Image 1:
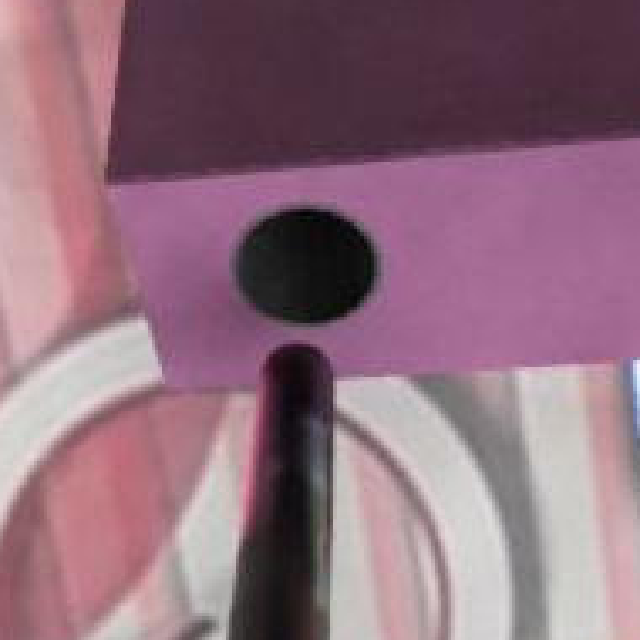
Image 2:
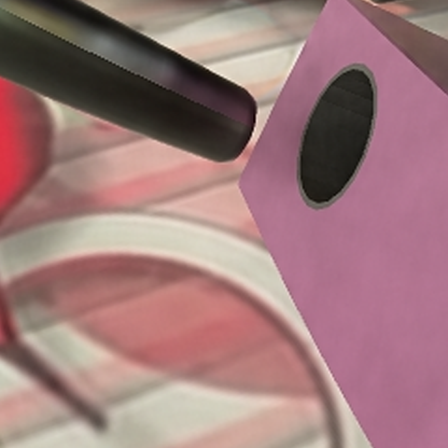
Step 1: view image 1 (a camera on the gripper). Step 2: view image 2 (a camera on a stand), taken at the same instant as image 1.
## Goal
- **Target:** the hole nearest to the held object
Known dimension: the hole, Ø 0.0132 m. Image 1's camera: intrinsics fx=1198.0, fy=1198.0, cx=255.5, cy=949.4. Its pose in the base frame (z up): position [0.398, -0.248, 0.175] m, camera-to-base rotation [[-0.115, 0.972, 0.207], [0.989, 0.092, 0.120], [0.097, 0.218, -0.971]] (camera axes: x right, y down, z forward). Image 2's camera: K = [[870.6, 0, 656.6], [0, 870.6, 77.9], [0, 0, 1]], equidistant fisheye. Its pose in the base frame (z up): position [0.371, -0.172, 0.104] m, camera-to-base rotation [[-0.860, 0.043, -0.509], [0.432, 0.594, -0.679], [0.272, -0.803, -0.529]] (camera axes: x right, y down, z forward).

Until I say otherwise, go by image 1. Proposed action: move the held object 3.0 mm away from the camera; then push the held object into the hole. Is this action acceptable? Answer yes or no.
No. That move goes the wrong way. Swing the held object's rear end 3° away from the camera, pivoting on its leading end. Shift the held object 3.0 mm towards the camera. Then slide it straight in.
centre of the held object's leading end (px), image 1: (298, 364)
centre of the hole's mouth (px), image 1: (306, 269)
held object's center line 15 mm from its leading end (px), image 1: (288, 492)
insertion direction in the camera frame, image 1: [0.06, -0.96, 0.28]
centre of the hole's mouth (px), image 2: (334, 135)
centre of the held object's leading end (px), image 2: (244, 131)
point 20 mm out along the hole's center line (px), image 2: (143, 60)
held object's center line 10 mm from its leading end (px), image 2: (149, 89)
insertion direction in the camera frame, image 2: [0.63, 0.34, 0.70]
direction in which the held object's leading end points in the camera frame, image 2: [0.61, 0.39, 0.69]
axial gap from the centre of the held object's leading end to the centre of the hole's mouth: 8.3 mm
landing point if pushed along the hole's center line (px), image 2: (319, 158)
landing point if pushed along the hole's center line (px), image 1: (302, 294)

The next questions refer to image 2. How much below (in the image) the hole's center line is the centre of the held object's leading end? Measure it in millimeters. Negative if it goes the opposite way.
2.6

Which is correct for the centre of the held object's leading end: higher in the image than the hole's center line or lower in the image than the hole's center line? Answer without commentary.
lower
